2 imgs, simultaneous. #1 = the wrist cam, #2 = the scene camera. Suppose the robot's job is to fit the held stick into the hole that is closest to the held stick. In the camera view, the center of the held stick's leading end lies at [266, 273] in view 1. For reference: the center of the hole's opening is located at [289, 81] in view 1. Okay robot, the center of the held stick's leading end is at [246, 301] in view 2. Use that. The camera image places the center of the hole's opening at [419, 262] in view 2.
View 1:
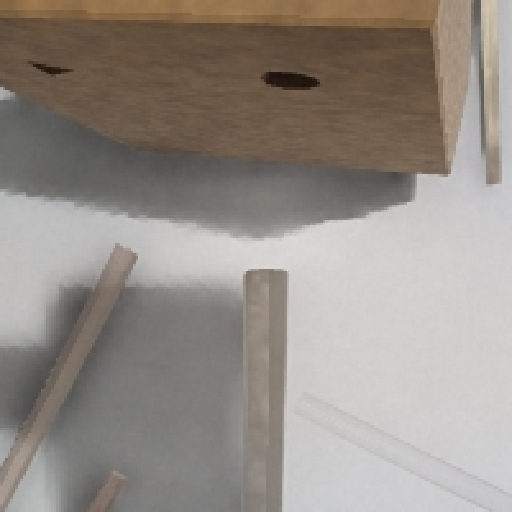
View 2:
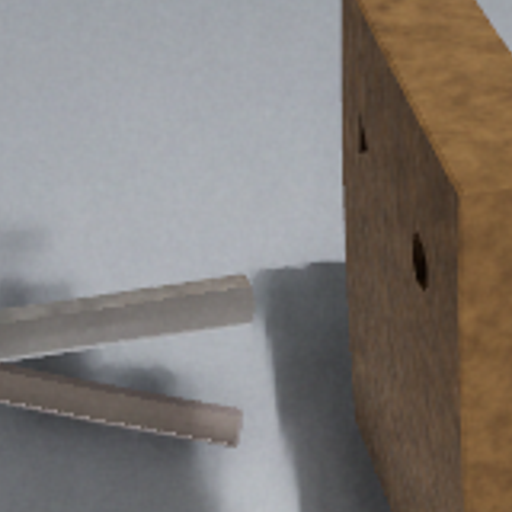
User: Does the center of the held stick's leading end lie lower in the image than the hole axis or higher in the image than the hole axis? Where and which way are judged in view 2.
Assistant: Lower
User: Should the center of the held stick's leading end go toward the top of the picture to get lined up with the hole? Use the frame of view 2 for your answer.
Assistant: Yes
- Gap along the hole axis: 23.9 mm
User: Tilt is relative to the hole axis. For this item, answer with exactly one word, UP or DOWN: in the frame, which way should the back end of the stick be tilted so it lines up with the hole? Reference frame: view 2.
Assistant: DOWN
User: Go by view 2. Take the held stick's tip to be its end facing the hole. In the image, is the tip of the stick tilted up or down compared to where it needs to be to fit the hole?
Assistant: down
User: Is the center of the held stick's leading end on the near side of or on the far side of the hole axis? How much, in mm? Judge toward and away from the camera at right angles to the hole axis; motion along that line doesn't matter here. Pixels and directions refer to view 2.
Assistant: 1.1 mm to the far side
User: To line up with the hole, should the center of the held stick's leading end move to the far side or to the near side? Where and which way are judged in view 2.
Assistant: Near side
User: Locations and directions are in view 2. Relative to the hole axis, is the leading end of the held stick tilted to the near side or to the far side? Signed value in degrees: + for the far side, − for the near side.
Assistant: 12
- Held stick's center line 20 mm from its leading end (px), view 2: [101, 320]
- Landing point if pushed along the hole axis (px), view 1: [290, 84]
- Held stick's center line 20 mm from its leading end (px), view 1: [263, 411]
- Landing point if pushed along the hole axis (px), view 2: [419, 271]
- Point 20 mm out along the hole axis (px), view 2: [274, 287]
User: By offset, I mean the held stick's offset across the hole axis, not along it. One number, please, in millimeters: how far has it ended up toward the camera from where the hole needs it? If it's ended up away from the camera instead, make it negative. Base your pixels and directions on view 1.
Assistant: -1.6 mm
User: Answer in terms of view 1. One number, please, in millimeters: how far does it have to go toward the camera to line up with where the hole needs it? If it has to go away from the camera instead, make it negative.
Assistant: +1.6 mm
